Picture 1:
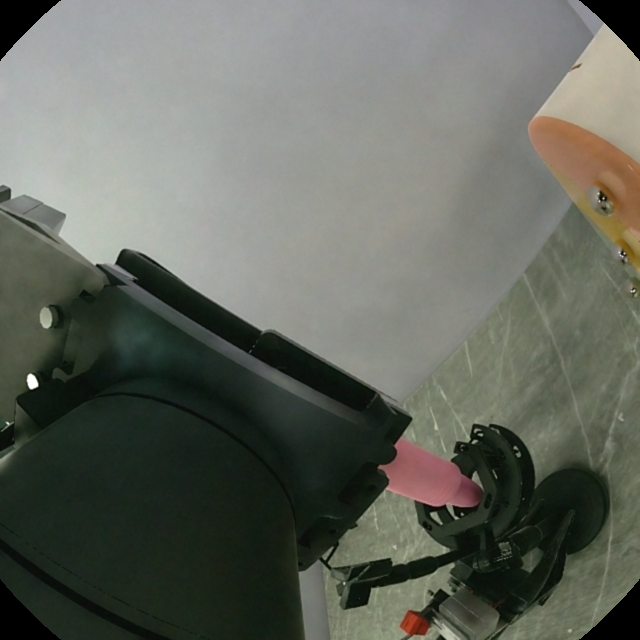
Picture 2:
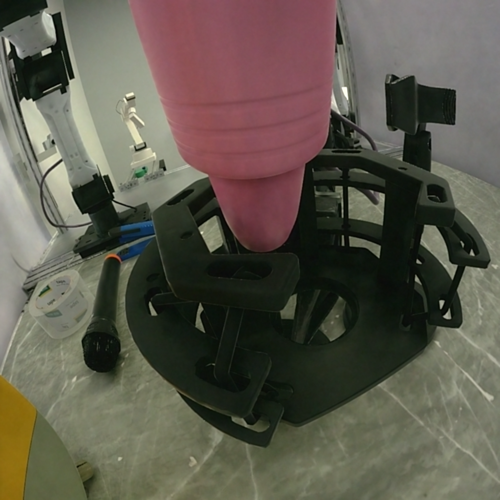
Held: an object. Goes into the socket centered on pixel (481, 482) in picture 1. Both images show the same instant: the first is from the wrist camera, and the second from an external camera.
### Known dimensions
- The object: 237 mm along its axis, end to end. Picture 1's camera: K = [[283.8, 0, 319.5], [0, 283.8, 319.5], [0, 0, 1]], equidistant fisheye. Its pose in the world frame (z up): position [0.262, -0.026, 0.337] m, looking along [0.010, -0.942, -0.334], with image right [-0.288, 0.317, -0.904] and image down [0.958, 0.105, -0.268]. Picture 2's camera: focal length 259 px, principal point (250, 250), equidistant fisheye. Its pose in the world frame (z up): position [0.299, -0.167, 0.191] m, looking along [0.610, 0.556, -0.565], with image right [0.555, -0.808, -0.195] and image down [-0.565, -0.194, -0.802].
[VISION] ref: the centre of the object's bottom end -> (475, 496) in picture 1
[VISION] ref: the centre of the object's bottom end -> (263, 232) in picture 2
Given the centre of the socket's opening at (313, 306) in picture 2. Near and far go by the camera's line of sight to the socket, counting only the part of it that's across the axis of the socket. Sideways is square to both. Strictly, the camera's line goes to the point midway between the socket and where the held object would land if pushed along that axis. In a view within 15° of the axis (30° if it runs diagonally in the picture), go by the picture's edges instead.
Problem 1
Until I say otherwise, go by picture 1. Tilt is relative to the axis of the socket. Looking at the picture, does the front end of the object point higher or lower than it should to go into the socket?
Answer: lower
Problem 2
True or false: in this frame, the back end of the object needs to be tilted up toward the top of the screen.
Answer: False
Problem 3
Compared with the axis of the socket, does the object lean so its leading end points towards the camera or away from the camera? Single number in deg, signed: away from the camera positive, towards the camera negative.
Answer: -2
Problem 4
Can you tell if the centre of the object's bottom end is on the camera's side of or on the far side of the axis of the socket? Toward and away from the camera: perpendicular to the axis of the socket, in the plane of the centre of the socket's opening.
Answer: camera's side
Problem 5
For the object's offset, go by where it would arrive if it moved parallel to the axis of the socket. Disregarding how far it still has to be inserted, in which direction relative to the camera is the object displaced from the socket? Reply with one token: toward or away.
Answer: toward
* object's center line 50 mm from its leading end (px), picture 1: (429, 478)
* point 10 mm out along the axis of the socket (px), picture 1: (474, 484)
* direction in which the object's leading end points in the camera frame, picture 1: [0.85, 0.52, 0.06]
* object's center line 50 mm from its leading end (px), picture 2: (243, 69)
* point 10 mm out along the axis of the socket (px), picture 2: (312, 285)
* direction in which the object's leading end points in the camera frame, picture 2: [0.11, 0.55, 0.83]
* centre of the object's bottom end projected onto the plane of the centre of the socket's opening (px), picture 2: (275, 294)
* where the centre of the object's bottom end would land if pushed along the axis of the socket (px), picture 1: (494, 491)
